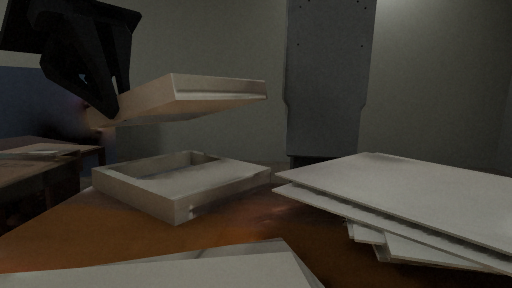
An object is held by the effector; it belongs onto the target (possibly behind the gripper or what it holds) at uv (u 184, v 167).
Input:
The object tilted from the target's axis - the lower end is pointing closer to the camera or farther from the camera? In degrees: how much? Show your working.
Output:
If it were straight, the object would be seen about 85° from end-on
It's seen about 97° from end-on
Its rear end leans 97 - 85 = 12° farther from the camera, so its lower end points closer to the camera
Answer: closer, 12 degrees

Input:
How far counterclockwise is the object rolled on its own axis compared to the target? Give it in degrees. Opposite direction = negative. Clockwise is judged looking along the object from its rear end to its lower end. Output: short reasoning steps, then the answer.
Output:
Across its lower end, its midline runs from (126, 116) to (223, 110)
Matched to the target, that would run from (124, 117) to (226, 110)
So it's rolled about 3° counterclockwise
Answer: +3

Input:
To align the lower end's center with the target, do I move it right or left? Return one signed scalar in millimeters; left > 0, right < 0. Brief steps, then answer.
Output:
Lower end at (183, 113), target at (184, 167)
Gap along the axis ≈ 51.5 mm
Pushed straight on, it lands at (184, 165)
Its miss has a component of 0.3 px left
Scale that way ≈ 1.06 px/mm
Offset = 0.3 / 1.06 = 0.3 mm
Answer: -0.3

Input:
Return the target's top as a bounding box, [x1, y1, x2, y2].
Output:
[90, 149, 271, 201]

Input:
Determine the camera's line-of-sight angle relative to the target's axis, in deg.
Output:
75 degrees

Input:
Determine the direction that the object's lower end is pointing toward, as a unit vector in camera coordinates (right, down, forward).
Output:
[0.19, 0.98, 0.03]

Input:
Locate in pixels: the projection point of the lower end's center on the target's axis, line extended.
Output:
(184, 114)

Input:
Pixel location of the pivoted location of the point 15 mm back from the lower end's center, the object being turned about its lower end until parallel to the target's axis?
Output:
(183, 97)
